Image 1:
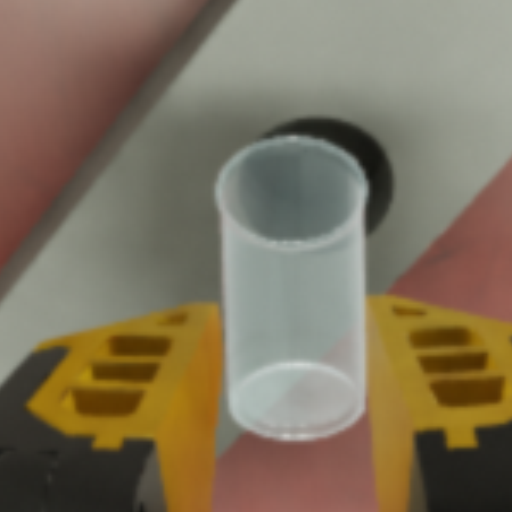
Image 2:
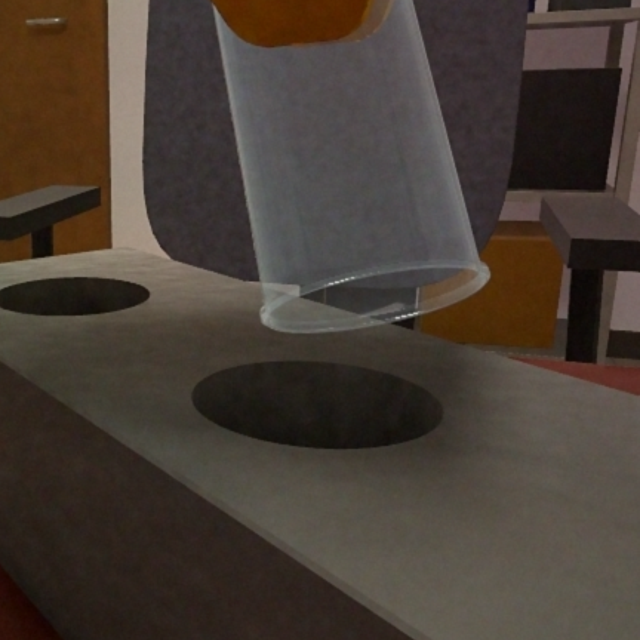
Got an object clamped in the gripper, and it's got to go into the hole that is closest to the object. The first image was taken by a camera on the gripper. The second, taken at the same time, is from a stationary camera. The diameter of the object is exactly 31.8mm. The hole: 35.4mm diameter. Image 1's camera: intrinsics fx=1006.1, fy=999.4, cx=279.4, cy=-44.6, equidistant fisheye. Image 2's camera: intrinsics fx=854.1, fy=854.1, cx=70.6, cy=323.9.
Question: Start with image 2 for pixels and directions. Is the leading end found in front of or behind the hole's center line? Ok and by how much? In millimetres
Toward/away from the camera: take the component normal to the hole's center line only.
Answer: 5 mm behind

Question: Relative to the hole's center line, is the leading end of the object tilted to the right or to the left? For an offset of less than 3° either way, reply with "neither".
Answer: Right

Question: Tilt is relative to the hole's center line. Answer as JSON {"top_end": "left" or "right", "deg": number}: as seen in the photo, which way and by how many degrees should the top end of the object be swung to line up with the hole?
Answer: {"top_end": "right", "deg": 14.6}
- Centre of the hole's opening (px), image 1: (315, 187)
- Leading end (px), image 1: (291, 192)
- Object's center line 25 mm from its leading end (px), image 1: (293, 278)
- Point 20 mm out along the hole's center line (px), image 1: (317, 231)
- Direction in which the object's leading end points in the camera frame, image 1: [-0.01, -0.49, 0.87]
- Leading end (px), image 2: (370, 298)
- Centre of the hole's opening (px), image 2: (312, 399)
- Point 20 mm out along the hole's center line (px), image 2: (319, 265)
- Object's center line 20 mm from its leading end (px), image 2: (341, 163)
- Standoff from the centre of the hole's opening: 14 mm
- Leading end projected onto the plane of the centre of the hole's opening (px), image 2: (364, 392)
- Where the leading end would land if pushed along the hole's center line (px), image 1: (291, 162)

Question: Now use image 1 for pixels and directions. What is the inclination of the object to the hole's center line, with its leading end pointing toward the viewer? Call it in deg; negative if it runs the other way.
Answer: 14.6

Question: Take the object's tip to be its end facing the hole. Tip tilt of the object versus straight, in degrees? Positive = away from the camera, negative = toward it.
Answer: -14.6°
